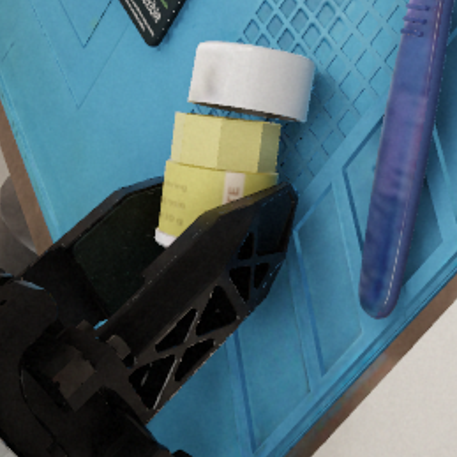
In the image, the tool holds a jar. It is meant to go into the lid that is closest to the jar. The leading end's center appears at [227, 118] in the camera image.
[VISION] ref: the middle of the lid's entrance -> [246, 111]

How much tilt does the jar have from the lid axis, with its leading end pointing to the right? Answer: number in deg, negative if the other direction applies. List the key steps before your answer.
Leading end at [227, 118]
20 mm back along its center line: [219, 186]
If it were straight, that would be at [216, 186]
The difference has a component of 3.6 px to the right
At about 3.46 px/mm, that's 3.6 / 3.46 = 1.0 mm
Its back end leans asin(1.0 / 20) = 3° that way, so its leading end points to the left
Final answer: -3
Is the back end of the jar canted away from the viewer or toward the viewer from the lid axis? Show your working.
If it were straight, the jar would be seen about 88° from end-on
It's seen about 91° from end-on
Its back end leans 91 - 88 = 3° away from the viewer, so its leading end points toward the viewer
Final answer: away
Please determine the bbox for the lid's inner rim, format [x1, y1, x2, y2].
[192, 101, 301, 121]
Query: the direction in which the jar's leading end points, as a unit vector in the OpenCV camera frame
[0.12, -0.99, -0.03]
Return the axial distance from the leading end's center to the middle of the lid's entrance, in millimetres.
2.8
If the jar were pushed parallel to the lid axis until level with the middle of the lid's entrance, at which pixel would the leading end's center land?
[229, 108]
